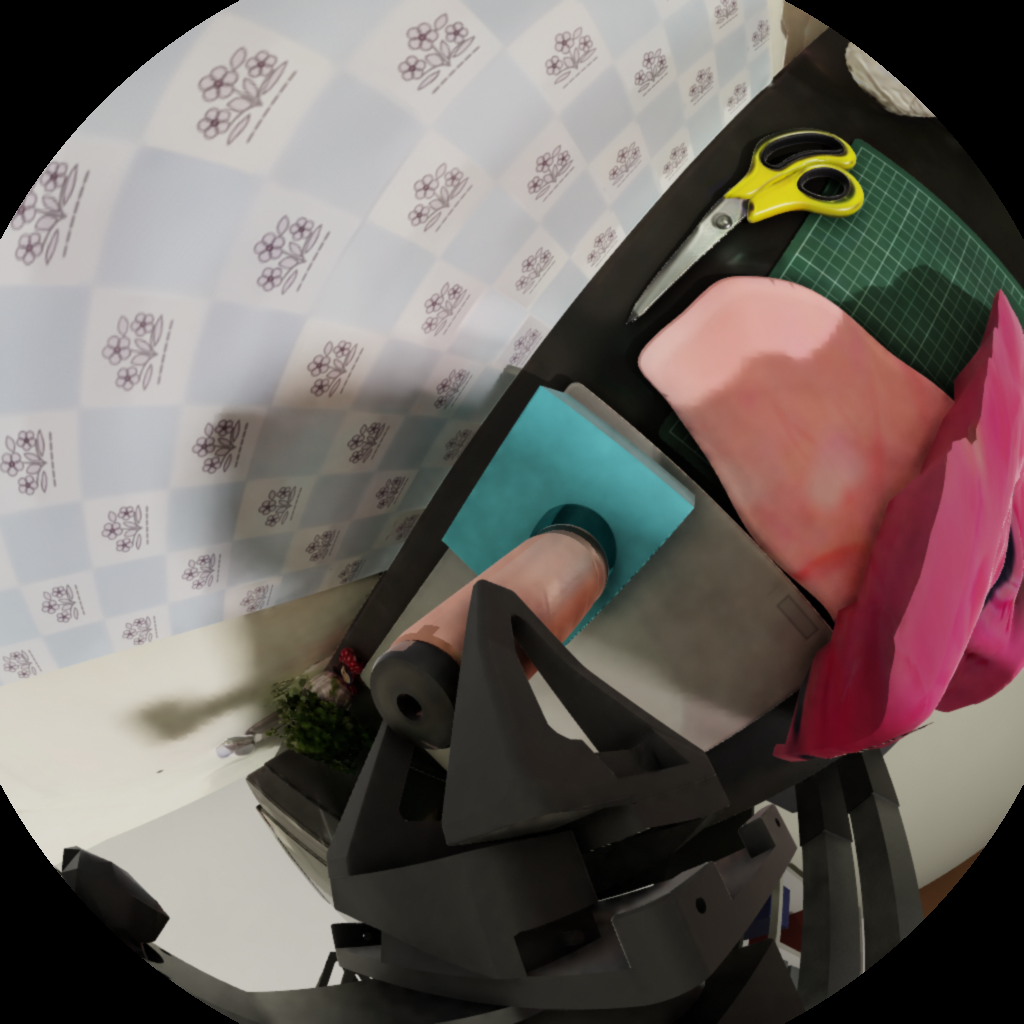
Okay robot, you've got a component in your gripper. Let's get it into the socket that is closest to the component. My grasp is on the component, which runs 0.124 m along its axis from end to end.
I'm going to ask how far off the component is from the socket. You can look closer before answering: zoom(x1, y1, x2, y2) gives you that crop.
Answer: zoom(330, 380, 690, 740)
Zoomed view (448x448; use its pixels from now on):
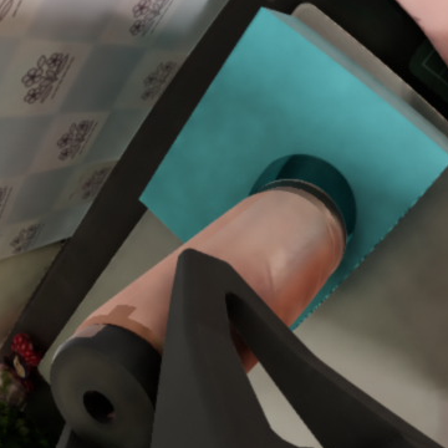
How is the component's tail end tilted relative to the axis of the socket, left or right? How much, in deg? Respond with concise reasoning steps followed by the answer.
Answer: Leading end at (292, 234)
50 mm back along its center line: (243, 279)
If it were straight, that would be at (241, 279)
The difference has a component of 2.0 px right
At about 2.86 px/mm, that's 2.0 / 2.86 = 0.7 mm
Its tail end leans asin(0.7 / 50) = 1° that way, so its leading end points left
=> 1° right
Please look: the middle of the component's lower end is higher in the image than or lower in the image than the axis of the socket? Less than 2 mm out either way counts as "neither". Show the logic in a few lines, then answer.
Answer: Leading end at (292, 234), socket at (299, 211)
Gap along the axis ≈ 6.5 mm
Pushed straight in, it lands at (297, 229)
Its miss has a component of 18.1 px down in the image
Scale that way ≈ 2.26 px/mm
Offset = 18.1 / 2.26 = 8.0 mm
=> Lower
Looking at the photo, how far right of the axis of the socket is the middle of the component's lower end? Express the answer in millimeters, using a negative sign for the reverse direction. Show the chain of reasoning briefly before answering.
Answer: Leading end at (292, 234), socket at (299, 211)
Gap along the axis ≈ 6.5 mm
Pushed straight in, it lands at (297, 229)
Its miss has a component of 1.9 px left
Scale that way ≈ 2.26 px/mm
Offset = 1.9 / 2.26 = 0.8 mm
=> -0.8
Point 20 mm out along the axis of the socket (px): (283, 225)
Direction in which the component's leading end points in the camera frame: [0.43, -0.17, 0.88]
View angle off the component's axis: 26°
